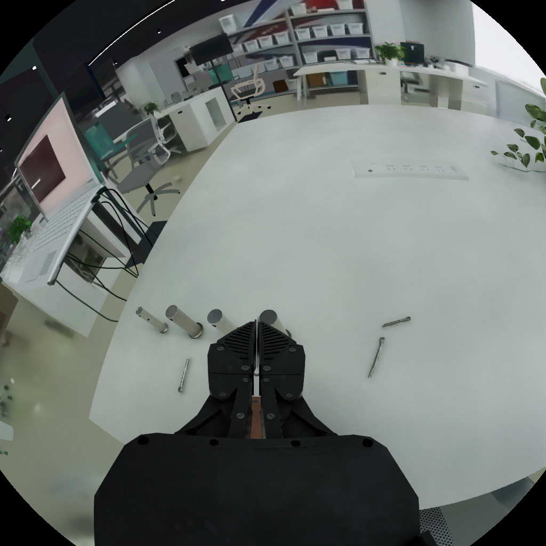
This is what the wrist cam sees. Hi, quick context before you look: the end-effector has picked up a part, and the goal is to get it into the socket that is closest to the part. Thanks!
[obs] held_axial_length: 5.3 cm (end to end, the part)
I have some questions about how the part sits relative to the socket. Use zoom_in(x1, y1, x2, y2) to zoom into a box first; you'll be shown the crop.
zoom_in(220, 330, 320, 430)
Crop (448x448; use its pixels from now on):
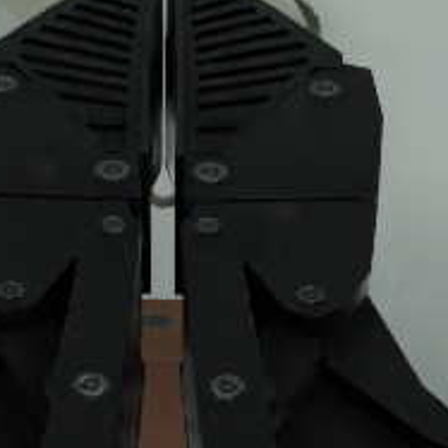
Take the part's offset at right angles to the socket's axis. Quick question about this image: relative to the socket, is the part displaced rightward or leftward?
It's displaced rightward.
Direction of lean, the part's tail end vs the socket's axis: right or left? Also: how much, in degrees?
0°
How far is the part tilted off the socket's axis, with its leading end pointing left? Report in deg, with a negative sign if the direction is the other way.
0
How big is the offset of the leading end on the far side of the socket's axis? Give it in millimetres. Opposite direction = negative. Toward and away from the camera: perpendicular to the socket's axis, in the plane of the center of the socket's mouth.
-0.5
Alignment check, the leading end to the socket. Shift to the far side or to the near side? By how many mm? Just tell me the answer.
0.5 mm to the far side
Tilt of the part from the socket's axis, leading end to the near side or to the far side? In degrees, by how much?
3° to the near side
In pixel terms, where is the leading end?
[163, 207]
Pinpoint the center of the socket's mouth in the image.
[149, 320]
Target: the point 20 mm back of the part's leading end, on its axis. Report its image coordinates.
[164, 109]
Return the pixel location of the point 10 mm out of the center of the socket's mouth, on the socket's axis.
[149, 275]
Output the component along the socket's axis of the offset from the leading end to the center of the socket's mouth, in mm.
24.8
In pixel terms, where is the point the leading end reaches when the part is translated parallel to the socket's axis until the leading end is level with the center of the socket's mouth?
[163, 321]
